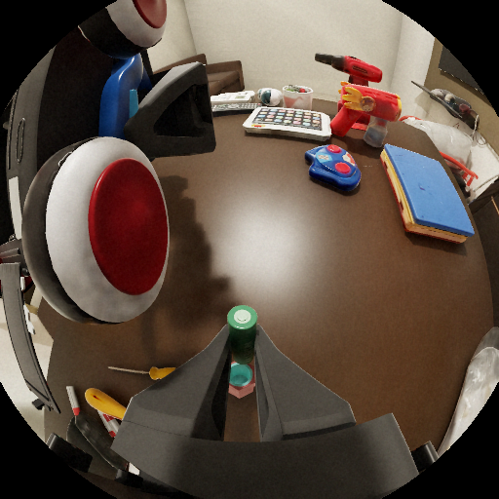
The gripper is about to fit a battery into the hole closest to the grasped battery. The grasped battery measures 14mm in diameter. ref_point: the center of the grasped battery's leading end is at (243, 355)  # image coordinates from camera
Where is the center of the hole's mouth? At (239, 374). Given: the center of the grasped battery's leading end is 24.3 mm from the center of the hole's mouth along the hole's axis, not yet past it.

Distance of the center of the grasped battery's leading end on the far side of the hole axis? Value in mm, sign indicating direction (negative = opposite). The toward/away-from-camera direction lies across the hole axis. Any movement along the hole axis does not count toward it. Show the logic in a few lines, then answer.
Leading end at (243, 355), hole at (239, 374)
Gap along the axis ≈ 24.3 mm
Pushed straight in, it lands at (243, 366)
Its miss has a component of 7.4 px farther from the camera
Scale that way ≈ 1.18 px/mm
Offset = 7.4 / 1.18 = 6.3 mm
=> 6.3
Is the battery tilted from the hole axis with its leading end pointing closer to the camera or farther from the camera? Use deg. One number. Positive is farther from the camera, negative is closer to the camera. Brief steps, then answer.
If it were straight, the battery would be seen about 22° from end-on
It's seen about 22° from end-on
Its tail end leans 22 - 22 = 0°
=> 0
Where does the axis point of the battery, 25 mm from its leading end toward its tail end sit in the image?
(242, 339)
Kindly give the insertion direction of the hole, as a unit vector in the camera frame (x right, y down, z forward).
[-0.03, 0.80, 0.60]
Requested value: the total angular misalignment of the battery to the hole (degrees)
1
